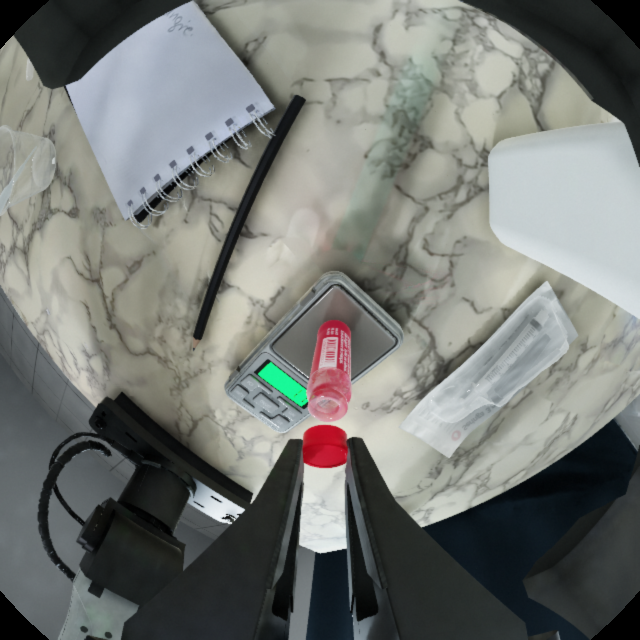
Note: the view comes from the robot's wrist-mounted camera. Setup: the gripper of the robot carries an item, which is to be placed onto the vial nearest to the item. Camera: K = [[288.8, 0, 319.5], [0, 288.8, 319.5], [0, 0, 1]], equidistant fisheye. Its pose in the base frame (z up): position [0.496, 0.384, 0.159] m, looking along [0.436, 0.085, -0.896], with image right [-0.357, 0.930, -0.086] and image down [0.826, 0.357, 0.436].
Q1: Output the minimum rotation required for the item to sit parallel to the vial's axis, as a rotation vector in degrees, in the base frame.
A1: [6, -6, 0]

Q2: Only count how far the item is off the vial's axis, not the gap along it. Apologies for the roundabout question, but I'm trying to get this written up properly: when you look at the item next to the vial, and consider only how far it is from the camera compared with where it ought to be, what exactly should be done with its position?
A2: Move it closer to the camera

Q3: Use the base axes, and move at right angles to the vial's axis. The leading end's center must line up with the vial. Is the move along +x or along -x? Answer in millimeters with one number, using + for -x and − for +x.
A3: 3

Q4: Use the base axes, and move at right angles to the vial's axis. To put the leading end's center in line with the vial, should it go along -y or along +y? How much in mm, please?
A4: 1 mm -y

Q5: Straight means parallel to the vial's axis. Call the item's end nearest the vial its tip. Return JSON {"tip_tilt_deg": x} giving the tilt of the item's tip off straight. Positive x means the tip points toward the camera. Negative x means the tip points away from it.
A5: {"tip_tilt_deg": 8.1}

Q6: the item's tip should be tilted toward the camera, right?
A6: no

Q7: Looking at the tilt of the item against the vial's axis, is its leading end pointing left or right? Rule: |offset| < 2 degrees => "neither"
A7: Left

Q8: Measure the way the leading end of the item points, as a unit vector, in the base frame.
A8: [-0.11, -0.11, -0.99]
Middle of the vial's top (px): x=327, y=409
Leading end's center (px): x=325, y=436
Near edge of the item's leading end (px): x=326, y=424
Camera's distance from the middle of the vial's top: 11.4 cm
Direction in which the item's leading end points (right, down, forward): [0.02, -0.56, 0.83]
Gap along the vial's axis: 11 mm
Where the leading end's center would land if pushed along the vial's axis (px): x=327, y=415
